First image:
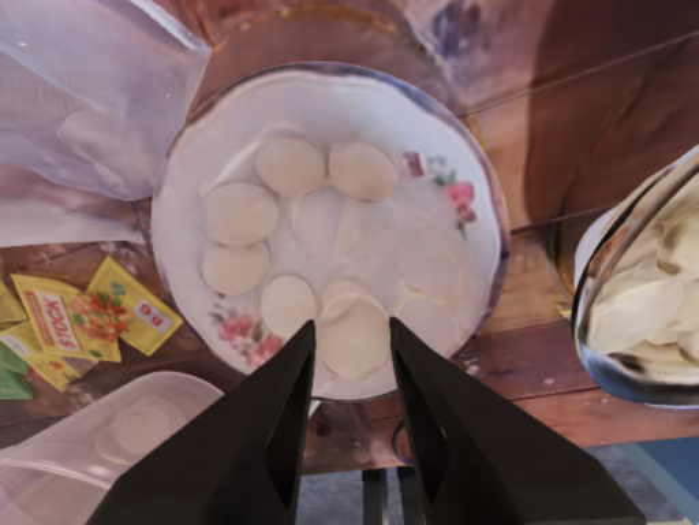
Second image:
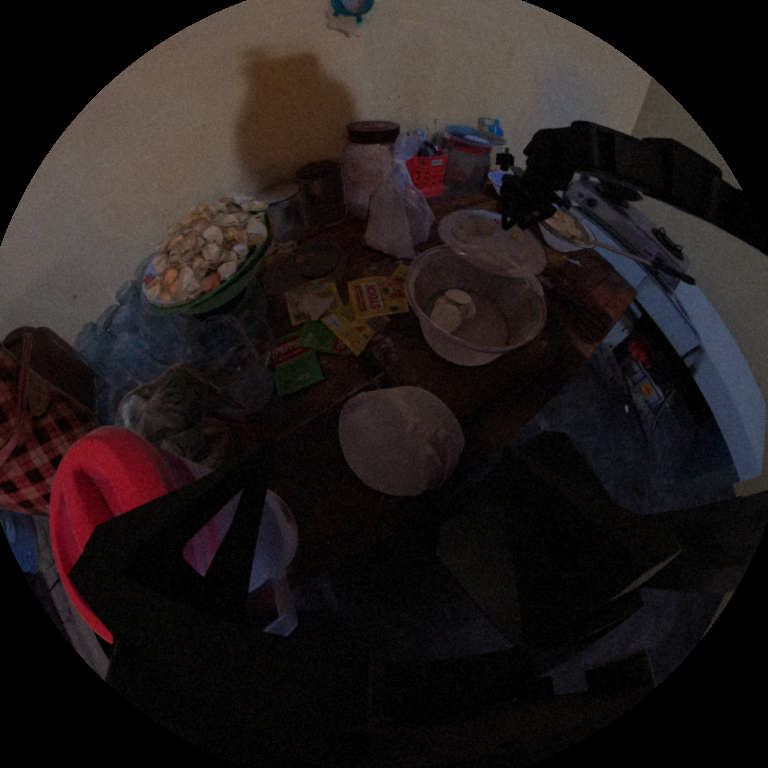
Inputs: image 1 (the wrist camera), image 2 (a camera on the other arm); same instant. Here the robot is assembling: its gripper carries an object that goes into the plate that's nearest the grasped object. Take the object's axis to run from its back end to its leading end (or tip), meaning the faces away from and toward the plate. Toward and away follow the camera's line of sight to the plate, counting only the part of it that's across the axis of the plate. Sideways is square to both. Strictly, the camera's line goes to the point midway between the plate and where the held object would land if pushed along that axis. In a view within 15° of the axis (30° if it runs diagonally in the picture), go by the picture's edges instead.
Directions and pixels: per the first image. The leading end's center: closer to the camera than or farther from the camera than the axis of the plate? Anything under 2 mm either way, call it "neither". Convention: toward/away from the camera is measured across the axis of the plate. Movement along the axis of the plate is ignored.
farther

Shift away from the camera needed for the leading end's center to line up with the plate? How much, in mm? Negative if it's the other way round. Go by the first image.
-11.0

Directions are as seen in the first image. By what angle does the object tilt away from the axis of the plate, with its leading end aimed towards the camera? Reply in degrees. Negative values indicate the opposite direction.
7

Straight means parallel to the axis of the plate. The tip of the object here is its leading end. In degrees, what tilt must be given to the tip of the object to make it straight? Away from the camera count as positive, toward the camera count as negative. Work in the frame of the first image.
+7°

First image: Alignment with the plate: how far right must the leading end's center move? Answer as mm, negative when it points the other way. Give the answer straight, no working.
-22.5

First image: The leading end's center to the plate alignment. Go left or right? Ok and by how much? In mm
22.5 mm left
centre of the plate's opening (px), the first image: [324, 287]
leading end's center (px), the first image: [352, 337]
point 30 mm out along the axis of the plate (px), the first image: [315, 312]
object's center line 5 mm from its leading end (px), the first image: [352, 344]
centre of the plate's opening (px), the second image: [497, 240]
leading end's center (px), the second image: [513, 232]
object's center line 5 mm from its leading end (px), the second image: [514, 230]
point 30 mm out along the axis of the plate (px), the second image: [501, 227]
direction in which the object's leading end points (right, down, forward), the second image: [-0.05, 0.31, 0.95]
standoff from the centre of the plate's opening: 29.0 mm
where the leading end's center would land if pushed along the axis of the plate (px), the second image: [509, 244]
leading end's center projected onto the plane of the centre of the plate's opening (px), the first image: [354, 308]

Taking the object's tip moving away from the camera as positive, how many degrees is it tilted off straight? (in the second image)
5°

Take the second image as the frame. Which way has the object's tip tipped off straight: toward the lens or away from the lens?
Away from the lens, by 5°.
